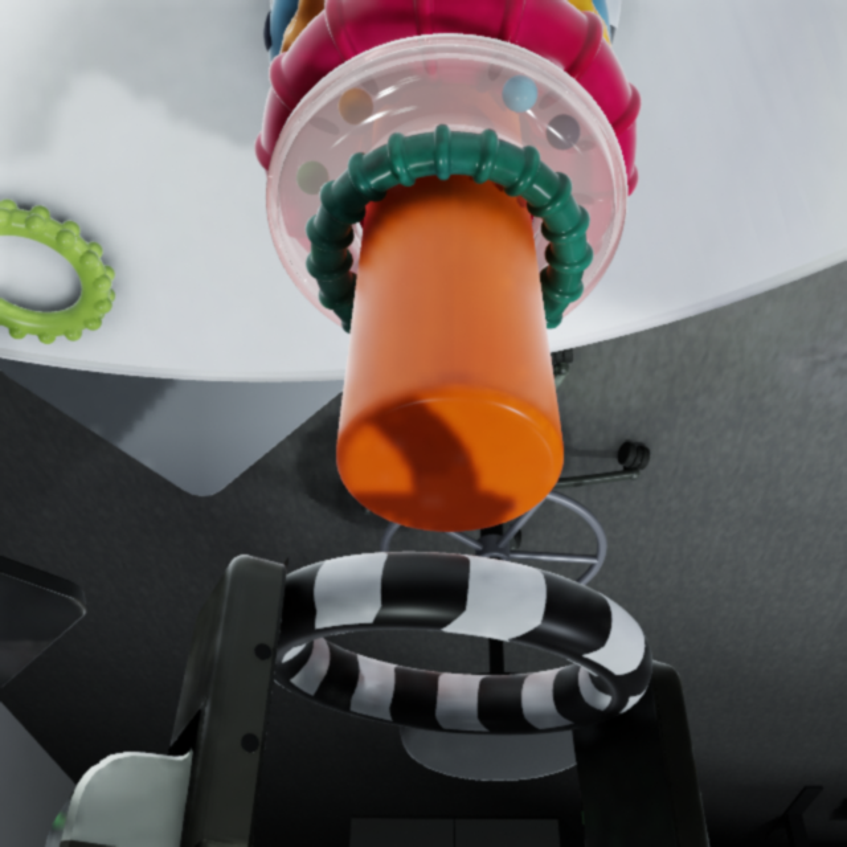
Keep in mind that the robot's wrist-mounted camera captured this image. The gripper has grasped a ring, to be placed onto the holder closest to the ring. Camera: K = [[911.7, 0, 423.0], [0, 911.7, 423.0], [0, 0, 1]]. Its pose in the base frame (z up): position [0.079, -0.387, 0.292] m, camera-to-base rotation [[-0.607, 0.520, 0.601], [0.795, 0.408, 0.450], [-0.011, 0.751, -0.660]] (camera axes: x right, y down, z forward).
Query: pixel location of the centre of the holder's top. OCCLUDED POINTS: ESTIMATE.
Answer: x=449, y=474
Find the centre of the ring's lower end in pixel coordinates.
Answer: x=448, y=622
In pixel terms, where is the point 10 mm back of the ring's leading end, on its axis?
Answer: x=443, y=686
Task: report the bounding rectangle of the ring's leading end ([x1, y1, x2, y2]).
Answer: [264, 544, 637, 678]
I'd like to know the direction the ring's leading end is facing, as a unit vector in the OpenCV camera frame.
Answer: [0.09, -0.85, 0.52]
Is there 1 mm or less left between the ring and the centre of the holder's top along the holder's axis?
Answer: No
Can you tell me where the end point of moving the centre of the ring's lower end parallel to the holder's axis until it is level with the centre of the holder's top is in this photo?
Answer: x=447, y=472
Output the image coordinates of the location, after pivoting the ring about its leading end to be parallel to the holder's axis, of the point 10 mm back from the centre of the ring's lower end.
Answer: x=449, y=682
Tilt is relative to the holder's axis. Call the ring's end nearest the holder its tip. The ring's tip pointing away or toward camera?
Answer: toward
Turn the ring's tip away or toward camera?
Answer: away
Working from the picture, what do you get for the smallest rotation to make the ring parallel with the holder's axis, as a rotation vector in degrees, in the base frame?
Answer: [2, -11, 0]
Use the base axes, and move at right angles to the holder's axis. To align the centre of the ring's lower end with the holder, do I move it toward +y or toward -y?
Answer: +y
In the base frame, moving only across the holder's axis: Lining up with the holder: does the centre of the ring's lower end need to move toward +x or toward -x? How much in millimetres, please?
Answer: 0.3 mm +x
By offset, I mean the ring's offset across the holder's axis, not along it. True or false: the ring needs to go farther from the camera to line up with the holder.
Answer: True
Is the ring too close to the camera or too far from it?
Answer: Too close
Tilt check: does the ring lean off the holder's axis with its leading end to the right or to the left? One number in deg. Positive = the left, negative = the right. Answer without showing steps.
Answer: -5
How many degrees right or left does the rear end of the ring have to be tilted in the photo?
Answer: 5° right.
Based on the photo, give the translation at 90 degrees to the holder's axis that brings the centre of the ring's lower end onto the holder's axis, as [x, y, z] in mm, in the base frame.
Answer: [0.3, 0.7, 0.0]
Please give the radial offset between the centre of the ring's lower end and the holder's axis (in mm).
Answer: 0.8
